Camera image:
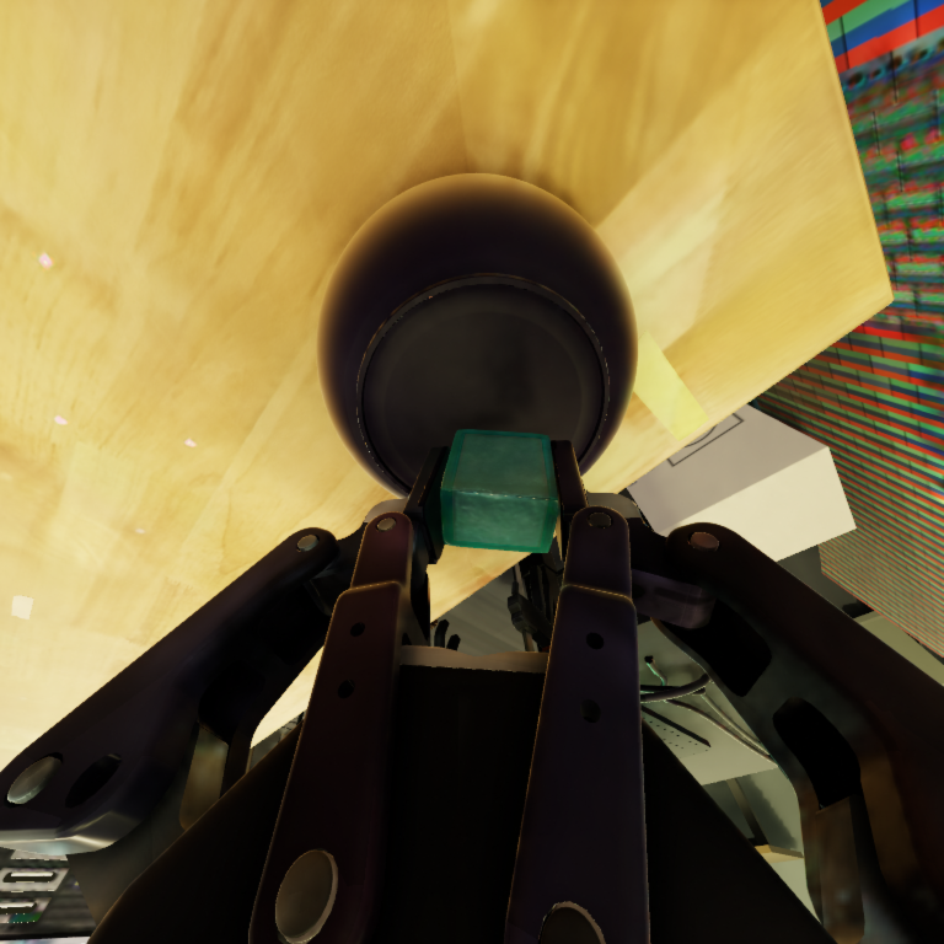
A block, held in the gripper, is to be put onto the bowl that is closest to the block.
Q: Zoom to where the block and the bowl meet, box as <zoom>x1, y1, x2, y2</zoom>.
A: <zoom>280, 180, 680, 580</zoom>
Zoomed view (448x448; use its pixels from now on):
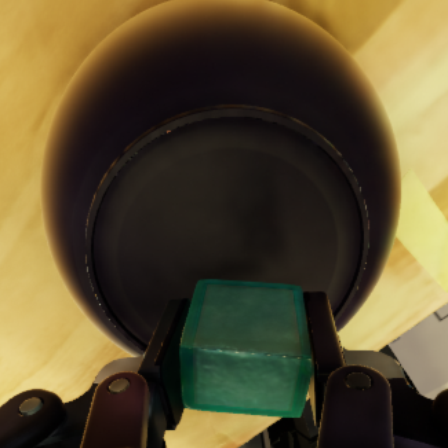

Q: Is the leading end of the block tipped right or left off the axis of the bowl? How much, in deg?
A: 9° right

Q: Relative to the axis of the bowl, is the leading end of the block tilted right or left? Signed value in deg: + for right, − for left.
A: 9

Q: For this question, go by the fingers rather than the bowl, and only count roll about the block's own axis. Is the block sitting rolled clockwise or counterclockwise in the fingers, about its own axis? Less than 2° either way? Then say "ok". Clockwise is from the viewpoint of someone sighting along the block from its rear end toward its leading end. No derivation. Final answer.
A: clockwise

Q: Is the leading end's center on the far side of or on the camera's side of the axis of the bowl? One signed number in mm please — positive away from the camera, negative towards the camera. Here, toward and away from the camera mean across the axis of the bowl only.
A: 7.0

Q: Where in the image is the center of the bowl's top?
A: (228, 267)

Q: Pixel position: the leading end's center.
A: (247, 312)

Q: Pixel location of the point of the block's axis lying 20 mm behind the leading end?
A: (245, 350)

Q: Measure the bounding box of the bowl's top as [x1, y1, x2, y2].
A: [93, 116, 361, 367]

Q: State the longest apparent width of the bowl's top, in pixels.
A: 270

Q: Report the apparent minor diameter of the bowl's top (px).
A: 249

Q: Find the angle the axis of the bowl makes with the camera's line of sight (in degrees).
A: 26

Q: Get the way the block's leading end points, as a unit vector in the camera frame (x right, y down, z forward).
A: [0.10, -0.58, 0.80]

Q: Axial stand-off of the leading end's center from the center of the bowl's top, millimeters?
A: 22.1 mm

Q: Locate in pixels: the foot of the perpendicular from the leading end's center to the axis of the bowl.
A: (233, 297)

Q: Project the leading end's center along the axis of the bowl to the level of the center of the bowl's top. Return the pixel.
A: (240, 282)
